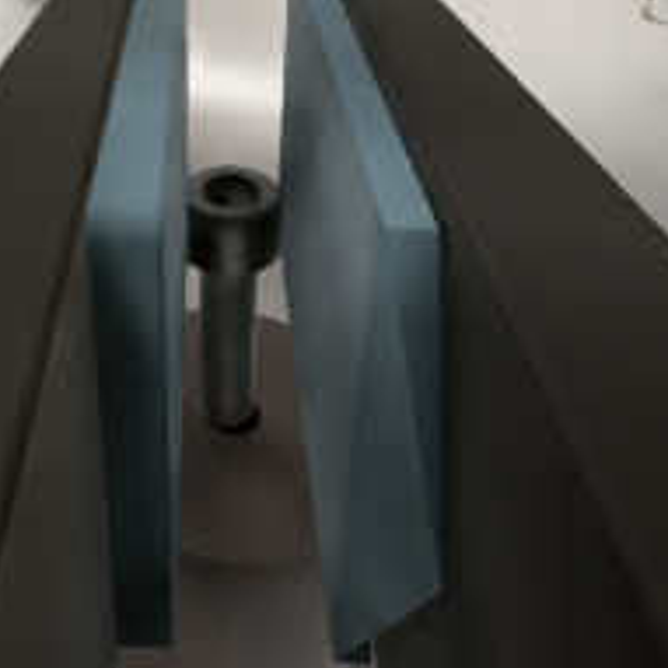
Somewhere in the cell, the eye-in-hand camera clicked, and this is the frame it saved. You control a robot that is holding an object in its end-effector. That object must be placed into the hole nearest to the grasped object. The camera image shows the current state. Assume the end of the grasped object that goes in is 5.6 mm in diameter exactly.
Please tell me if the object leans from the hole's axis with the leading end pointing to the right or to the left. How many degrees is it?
Right, 4 deg
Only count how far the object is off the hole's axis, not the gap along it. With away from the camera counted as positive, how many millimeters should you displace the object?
2 mm
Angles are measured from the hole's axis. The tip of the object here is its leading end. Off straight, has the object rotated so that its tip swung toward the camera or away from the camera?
Away from the camera
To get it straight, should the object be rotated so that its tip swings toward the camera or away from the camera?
Toward the camera
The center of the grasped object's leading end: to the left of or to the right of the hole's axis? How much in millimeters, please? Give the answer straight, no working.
Left, 1 mm
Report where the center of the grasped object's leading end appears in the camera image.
(226, 406)
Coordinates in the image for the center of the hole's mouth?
(231, 411)
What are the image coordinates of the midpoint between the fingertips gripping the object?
(231, 91)
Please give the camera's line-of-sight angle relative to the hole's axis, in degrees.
47 deg
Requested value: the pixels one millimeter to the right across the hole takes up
9.5
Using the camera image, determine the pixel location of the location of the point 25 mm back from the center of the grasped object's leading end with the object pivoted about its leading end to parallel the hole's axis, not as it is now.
(252, 190)
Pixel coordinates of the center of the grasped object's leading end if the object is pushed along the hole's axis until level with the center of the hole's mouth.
(223, 426)
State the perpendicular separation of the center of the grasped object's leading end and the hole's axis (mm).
2 mm
